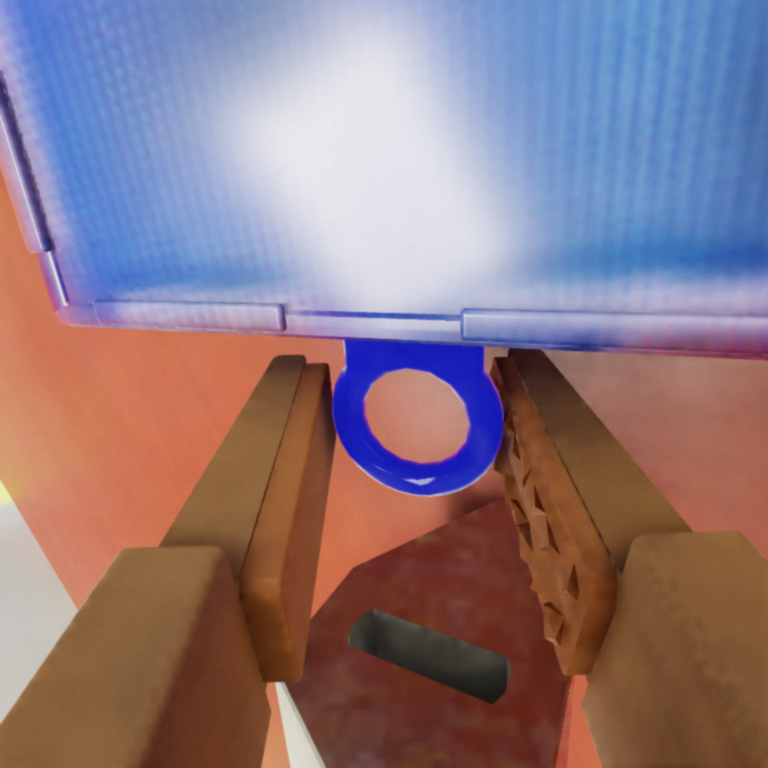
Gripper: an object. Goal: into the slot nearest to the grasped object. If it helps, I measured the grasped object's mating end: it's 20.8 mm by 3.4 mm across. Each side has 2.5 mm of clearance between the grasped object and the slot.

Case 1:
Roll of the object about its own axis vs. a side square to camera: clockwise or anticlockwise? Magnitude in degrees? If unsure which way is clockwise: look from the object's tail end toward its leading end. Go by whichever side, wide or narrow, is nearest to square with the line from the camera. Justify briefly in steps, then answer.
Across its leading end, its midline runs from (377, 486) to (458, 497)
Square to the camera, that would run from (375, 492) to (458, 491)
So it's rolled about 16° clockwise
Final answer: 16° clockwise

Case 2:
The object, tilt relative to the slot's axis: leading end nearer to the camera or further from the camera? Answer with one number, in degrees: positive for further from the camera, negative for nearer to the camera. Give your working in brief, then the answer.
If it were straight, the object would be seen about 58° from end-on
It's seen about 55° from end-on
Its tail end leans 58 - 55 = 3° nearer to the camera, so its leading end points further from the camera
Final answer: +3

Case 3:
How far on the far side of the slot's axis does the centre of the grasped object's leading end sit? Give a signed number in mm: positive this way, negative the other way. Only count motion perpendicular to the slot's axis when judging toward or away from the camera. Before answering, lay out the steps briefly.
Leading end at (416, 491), slot at (425, 650)
Gap along the axis ≈ 31.3 mm
Pushed straight in, it lands at (425, 674)
Its miss has a component of 24.0 px nearer to the camera
Scale that way ≈ 5.71 px/mm
Offset = 24.0 / 5.71 = 4.2 mm
Final answer: -4.2

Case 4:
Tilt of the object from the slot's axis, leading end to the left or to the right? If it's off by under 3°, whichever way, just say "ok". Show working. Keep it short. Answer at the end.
Leading end at (416, 491)
30 mm back along its center line: (408, 249)
If it were straight, that would be at (405, 248)
The difference has a component of 3.2 px to the right
At about 9.49 px/mm, that's 3.2 / 9.49 = 0.3 mm
Its tail end leans asin(0.3 / 30) = 1° that way, so its leading end points to the left
Final answer: ok

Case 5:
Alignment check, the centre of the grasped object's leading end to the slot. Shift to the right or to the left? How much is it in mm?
0.2 mm right

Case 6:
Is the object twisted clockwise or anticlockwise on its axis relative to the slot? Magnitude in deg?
9° anticlockwise

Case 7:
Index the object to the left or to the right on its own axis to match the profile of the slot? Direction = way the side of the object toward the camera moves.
left
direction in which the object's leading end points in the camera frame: [0.05, 0.92, 0.38]
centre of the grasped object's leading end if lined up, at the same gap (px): (417, 475)
